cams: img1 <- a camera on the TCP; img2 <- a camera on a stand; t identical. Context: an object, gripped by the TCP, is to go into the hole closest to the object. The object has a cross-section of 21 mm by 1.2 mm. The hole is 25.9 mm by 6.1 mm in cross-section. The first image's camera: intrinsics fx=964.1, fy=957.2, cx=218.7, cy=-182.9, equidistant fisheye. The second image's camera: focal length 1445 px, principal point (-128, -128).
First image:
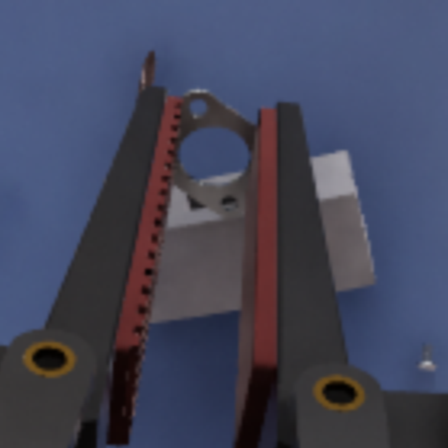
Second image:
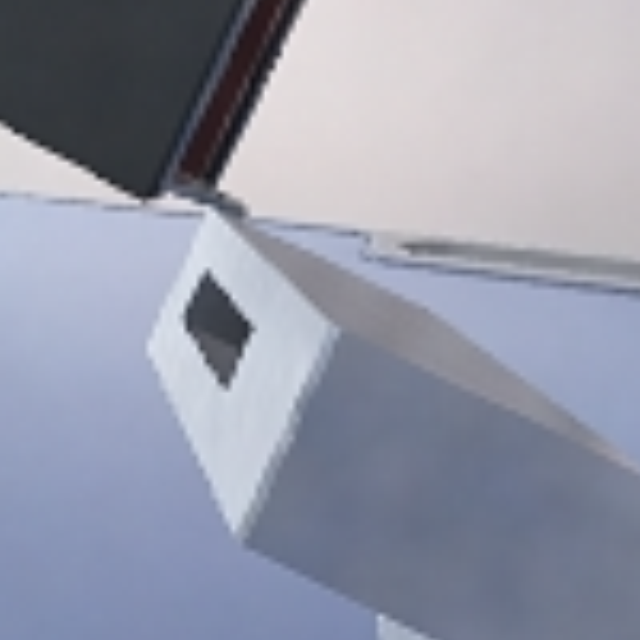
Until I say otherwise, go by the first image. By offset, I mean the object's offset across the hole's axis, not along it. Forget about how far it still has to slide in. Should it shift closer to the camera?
No
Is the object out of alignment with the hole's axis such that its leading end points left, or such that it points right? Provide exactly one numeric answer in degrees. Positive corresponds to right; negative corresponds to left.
+1
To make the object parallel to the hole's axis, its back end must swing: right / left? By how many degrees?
1° right
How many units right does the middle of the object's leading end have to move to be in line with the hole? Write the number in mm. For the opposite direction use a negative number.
+3.4
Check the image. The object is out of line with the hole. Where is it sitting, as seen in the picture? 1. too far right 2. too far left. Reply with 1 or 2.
2
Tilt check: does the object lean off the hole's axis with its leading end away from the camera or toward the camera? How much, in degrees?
1° toward
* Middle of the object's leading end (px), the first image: (234, 216)
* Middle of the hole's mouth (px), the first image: (244, 193)
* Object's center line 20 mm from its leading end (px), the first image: (207, 135)
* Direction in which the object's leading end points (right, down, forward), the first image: [0.26, 0.95, 0.18]
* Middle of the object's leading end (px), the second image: (247, 212)
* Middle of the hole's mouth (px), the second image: (214, 323)
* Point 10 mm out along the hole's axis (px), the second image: (116, 276)
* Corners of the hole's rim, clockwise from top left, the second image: (205, 265), (255, 328), (225, 394), (180, 320)
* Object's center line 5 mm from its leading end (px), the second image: (197, 189)
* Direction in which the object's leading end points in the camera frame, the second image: [0.91, 0.41, -0.06]
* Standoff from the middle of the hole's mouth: 1.9 mm
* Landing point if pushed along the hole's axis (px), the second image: (266, 221)
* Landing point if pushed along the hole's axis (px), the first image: (236, 223)
